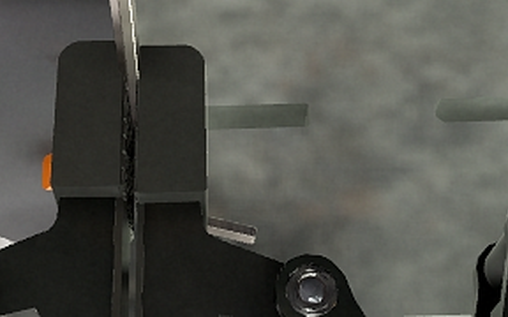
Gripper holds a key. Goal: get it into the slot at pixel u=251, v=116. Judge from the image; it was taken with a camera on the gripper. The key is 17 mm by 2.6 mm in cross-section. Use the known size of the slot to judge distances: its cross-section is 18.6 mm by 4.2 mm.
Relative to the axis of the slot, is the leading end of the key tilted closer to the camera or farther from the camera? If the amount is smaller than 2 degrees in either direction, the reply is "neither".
Closer
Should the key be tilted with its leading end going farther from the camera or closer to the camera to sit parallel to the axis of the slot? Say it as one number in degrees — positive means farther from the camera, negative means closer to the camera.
5
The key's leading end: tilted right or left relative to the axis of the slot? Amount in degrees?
0 degrees
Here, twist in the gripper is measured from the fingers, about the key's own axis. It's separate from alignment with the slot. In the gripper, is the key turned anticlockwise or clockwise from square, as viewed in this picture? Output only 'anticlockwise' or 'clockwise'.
clockwise
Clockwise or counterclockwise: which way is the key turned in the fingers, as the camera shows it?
clockwise
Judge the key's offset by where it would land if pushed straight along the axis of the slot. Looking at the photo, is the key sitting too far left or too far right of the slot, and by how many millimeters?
Too far left, 7.8 mm
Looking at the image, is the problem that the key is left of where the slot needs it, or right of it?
It's left of it.
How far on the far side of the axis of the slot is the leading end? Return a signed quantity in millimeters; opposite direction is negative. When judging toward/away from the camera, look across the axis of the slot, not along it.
-21.8
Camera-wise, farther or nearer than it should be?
Nearer
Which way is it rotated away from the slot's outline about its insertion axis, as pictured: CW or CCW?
CW
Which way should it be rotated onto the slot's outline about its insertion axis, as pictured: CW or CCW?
CCW
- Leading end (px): (199, 225)
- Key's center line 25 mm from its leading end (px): (197, 142)
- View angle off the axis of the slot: 24 degrees
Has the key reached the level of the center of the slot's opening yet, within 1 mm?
No
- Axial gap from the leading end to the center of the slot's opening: 10.2 mm
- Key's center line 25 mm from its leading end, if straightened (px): (195, 159)
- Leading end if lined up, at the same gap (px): (253, 89)
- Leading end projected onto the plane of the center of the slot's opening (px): (200, 247)
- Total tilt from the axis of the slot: 5 degrees
